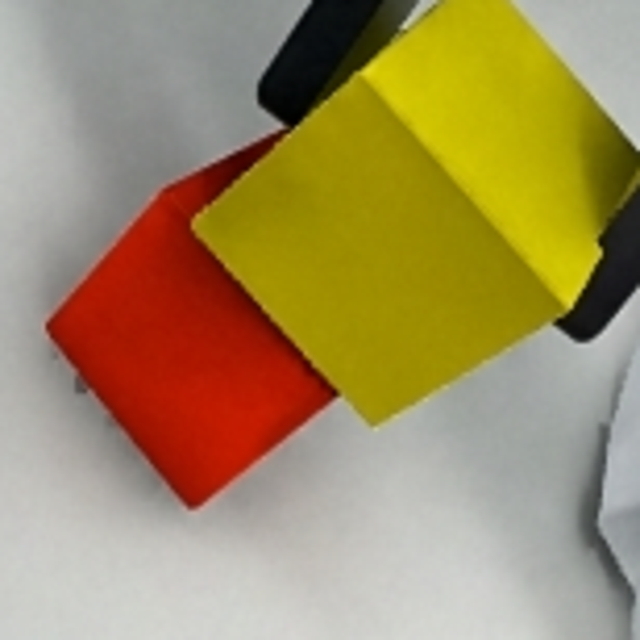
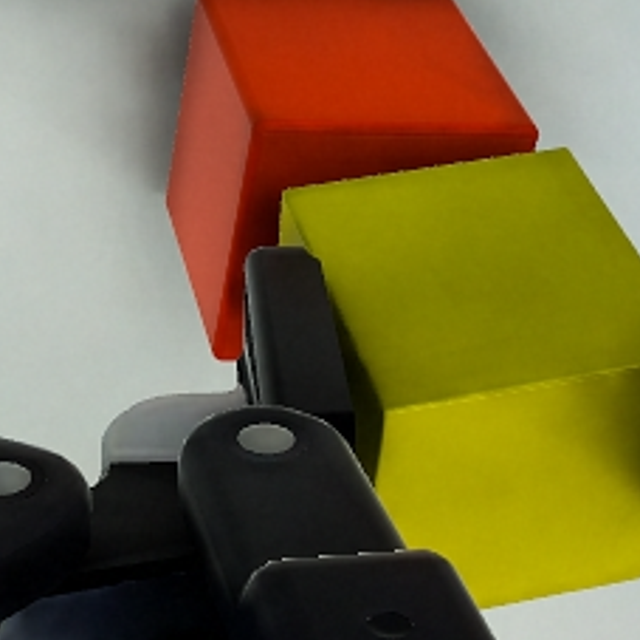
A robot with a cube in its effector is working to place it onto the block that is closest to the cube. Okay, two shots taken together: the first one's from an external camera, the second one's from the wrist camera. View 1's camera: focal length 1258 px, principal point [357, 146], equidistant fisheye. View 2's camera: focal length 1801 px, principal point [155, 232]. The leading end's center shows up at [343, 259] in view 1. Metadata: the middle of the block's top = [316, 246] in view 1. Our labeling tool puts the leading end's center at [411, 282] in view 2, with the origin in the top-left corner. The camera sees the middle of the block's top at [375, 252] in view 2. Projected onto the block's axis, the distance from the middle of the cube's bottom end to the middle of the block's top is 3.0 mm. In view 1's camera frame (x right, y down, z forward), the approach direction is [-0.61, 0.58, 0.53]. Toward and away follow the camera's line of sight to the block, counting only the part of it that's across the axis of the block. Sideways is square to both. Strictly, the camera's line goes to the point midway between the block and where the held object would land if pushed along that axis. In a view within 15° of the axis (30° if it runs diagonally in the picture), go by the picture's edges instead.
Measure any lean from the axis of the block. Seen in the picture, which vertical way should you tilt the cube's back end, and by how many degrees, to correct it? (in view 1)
Up, 3.4°
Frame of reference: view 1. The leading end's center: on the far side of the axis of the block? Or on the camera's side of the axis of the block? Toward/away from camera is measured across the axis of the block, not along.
camera's side
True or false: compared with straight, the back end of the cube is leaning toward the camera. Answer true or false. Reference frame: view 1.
true
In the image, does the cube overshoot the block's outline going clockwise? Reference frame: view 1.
No.
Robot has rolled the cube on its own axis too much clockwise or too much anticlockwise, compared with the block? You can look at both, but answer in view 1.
anticlockwise
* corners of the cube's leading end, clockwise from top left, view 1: [186, 226], [319, 108], [475, 285], [371, 431]
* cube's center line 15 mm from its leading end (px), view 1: [428, 195]
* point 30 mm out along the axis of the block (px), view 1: [487, 88]
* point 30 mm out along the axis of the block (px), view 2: [469, 448]
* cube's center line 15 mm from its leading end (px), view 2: [464, 385]
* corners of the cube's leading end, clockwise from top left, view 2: [280, 187], [568, 143], [525, 365], [266, 410]
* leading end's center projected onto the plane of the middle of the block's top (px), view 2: [402, 265]
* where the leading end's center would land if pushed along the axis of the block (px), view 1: [327, 273]
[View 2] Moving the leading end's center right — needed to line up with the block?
no
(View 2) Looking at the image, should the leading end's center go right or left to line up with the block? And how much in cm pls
0.2 cm left
